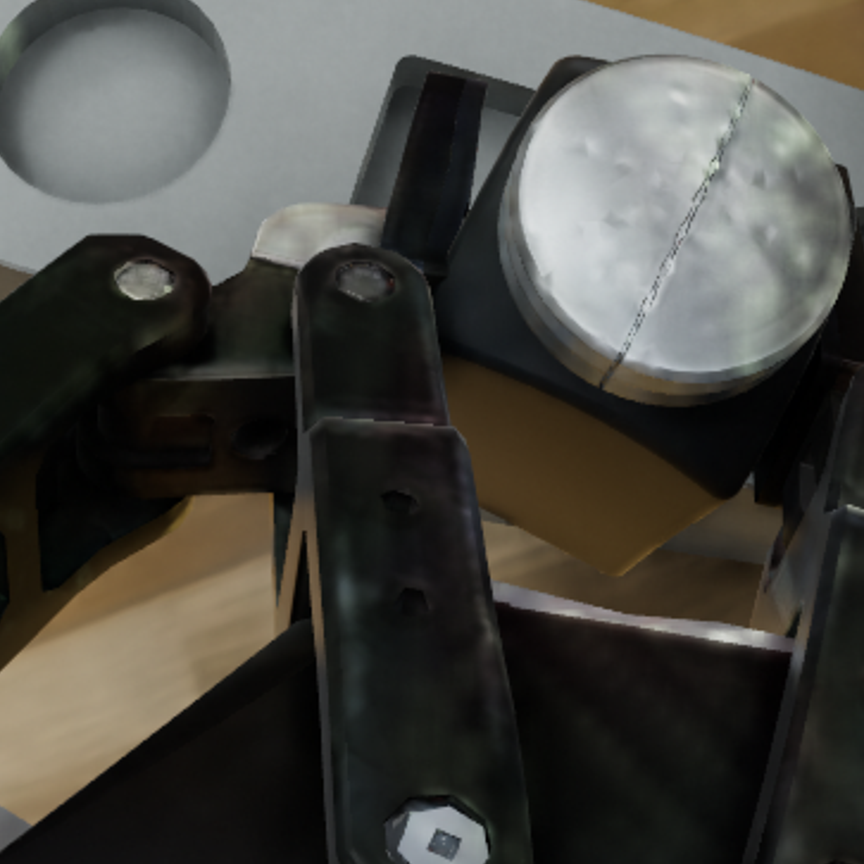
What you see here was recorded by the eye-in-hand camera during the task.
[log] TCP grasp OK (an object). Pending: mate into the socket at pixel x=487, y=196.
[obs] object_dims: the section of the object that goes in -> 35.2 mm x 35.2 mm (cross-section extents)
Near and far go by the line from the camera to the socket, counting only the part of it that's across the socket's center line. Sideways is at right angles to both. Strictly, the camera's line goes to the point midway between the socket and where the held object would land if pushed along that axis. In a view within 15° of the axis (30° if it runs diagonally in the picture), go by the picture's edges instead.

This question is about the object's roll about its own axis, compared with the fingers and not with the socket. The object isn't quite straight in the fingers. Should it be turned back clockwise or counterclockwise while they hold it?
It should be turned back counterclockwise, 16 degrees.
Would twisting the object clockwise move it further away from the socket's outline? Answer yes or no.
Yes
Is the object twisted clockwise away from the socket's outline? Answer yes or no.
Yes
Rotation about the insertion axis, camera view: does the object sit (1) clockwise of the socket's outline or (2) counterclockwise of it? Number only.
1
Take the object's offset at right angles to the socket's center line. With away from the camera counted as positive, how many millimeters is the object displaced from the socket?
-25 mm
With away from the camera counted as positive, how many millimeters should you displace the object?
25 mm
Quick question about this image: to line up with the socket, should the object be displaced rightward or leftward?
It should be displaced leftward.
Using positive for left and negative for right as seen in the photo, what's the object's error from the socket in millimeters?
-20 mm
